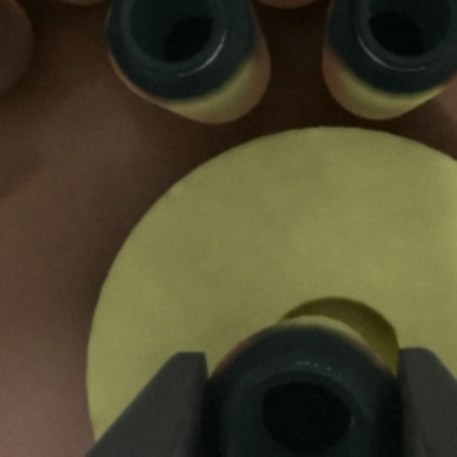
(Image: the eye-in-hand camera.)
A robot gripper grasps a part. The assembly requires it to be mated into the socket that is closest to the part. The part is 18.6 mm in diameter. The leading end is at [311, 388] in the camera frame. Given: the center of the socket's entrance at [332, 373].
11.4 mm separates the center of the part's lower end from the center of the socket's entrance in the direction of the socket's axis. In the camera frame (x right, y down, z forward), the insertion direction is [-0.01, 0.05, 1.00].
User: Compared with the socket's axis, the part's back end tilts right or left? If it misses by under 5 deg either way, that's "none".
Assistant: none

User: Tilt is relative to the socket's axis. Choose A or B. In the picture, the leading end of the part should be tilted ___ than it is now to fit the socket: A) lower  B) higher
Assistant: B

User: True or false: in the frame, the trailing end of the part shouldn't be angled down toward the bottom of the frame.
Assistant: False

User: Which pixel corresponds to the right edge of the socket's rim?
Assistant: [408, 372]

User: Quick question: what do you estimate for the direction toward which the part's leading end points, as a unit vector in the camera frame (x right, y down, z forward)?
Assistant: [0.01, 0.16, 0.99]

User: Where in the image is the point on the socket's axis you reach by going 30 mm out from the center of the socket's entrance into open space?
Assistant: [337, 416]

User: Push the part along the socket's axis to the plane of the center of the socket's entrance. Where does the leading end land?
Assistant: [311, 373]
